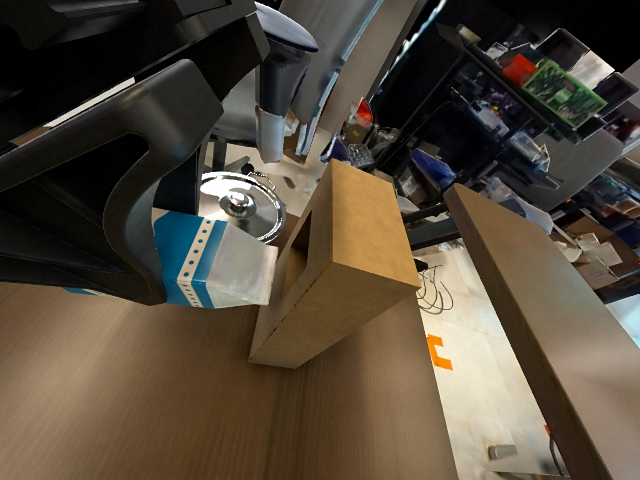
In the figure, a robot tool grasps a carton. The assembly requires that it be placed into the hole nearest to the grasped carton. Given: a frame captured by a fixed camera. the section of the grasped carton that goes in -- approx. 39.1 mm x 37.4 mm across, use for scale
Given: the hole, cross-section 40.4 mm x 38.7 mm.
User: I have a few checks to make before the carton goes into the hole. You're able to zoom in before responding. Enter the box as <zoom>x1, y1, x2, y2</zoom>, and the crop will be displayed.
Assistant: <zoom>100, 150, 340, 390</zoom>
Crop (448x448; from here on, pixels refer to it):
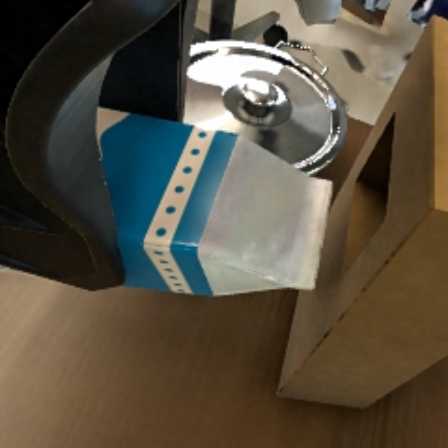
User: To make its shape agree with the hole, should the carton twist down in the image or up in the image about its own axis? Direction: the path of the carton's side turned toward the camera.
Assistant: up
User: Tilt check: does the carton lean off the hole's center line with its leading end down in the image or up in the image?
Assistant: up
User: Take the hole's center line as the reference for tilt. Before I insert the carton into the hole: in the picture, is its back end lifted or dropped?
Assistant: Dropped
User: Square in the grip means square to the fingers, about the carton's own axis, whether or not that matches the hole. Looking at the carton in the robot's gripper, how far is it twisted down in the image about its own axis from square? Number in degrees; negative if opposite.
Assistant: 7
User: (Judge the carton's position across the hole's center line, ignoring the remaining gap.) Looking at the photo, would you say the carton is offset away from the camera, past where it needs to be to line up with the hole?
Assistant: Yes
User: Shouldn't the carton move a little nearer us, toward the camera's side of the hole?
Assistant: Yes
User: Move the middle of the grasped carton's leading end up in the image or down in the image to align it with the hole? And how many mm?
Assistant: up, 14 mm
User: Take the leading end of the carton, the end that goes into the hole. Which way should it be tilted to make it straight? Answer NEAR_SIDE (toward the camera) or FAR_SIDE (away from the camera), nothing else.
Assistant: FAR_SIDE
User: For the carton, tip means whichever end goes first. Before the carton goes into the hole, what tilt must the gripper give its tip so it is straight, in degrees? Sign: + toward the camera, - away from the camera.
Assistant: -7°
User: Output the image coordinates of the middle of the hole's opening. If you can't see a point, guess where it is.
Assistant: (367, 195)
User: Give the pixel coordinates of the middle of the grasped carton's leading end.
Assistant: (325, 232)
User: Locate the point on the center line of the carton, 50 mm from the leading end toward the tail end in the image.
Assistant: (159, 207)
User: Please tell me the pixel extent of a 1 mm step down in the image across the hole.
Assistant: 3.3
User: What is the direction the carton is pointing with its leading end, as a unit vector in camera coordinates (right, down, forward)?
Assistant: [0.97, 0.18, 0.18]
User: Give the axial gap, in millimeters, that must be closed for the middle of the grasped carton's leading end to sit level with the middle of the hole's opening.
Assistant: 7 mm
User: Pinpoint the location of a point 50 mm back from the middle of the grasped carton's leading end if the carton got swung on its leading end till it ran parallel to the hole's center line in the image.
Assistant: (158, 189)
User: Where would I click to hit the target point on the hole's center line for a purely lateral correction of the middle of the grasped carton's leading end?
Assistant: (345, 189)
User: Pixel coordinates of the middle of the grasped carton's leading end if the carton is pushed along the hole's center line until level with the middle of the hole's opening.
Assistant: (346, 237)
